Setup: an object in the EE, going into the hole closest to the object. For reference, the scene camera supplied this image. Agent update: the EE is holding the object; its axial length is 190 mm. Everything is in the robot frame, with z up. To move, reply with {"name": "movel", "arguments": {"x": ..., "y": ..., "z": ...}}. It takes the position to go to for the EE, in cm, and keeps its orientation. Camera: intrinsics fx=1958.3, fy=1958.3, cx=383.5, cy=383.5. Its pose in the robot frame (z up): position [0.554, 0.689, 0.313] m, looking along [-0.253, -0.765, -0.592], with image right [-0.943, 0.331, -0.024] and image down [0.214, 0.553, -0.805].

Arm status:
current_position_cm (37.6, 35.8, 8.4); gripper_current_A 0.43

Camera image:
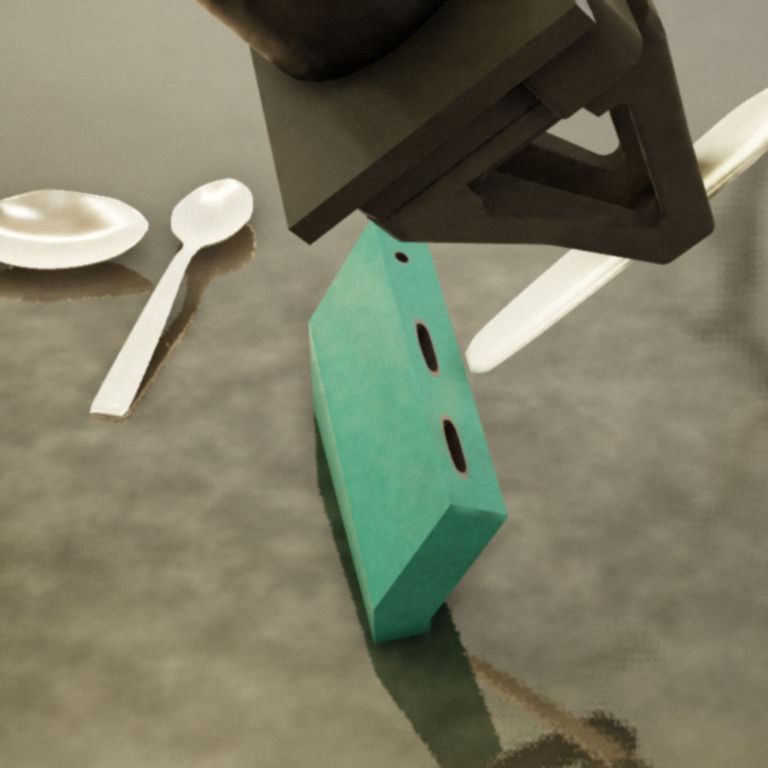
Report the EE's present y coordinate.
35.8

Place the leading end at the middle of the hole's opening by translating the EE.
{"name": "movel", "arguments": {"x": 38.4, "y": 35.1, "z": 8.6}}

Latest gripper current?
0.43 A
